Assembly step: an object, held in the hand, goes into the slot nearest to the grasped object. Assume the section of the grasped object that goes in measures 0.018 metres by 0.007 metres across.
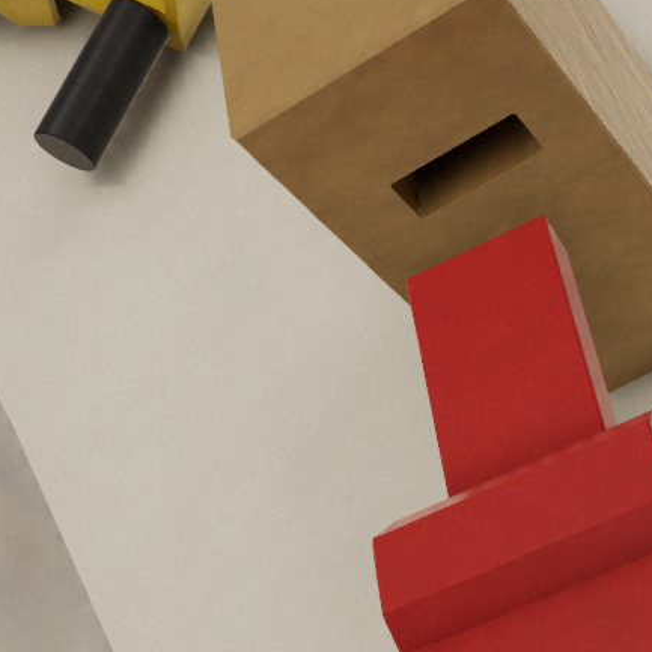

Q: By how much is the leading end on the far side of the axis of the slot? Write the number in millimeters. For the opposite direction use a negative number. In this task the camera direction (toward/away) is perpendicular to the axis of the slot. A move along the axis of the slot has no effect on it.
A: -7
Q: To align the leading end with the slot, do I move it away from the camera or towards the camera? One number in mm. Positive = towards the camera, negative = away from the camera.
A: -7
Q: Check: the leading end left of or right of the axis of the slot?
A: Left
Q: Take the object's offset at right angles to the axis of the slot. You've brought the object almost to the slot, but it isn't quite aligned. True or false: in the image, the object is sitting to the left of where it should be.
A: True
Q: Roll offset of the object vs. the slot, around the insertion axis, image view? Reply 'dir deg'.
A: cw 6.1
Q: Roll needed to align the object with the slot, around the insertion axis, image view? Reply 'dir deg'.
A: ccw 6.1
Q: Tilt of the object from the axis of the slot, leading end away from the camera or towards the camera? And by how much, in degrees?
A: Away, 3.9 degrees
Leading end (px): (485, 264)
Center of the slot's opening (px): (466, 167)
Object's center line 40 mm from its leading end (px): (550, 529)
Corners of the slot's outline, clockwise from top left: (389, 185), (514, 112), (544, 148), (421, 218)
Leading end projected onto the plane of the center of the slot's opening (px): (451, 129)
